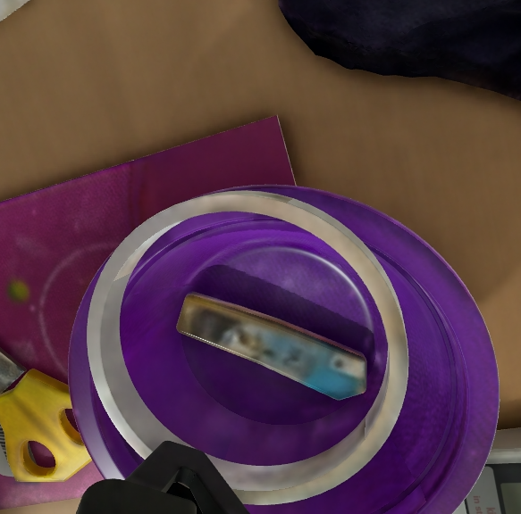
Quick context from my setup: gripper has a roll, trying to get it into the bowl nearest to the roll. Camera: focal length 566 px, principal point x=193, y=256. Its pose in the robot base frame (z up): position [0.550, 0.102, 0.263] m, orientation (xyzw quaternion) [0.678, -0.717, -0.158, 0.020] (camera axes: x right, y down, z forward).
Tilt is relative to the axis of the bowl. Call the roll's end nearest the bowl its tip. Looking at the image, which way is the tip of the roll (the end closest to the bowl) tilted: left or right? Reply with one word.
right
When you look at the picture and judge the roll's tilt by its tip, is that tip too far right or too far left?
The tip is too far right.
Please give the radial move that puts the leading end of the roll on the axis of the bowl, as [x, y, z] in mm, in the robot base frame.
[-34.7, -4.3, 0.0]
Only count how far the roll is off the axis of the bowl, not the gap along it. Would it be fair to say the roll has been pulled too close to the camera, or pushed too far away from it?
pulled
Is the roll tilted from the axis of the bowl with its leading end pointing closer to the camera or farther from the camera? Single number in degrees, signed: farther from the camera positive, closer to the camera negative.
3
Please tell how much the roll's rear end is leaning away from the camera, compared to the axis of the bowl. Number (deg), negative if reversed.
-3
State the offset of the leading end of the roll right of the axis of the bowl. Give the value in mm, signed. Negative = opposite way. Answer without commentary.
-12
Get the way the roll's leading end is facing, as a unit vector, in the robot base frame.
[-0.07, -0.11, -0.99]
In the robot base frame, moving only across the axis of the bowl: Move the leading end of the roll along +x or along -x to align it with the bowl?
-x
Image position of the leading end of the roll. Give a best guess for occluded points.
x=244, y=341
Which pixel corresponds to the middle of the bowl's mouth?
x=267, y=401
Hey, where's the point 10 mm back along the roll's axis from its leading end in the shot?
x=236, y=352
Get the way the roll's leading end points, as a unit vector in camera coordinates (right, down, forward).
[0.30, -0.18, 0.94]
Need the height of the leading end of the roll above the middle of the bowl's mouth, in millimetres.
25
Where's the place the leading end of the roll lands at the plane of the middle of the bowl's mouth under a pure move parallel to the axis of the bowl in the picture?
x=251, y=314
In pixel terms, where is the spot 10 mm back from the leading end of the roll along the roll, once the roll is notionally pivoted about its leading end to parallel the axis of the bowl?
x=240, y=354
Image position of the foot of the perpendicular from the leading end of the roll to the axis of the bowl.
x=263, y=439
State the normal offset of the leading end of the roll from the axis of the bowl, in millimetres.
35
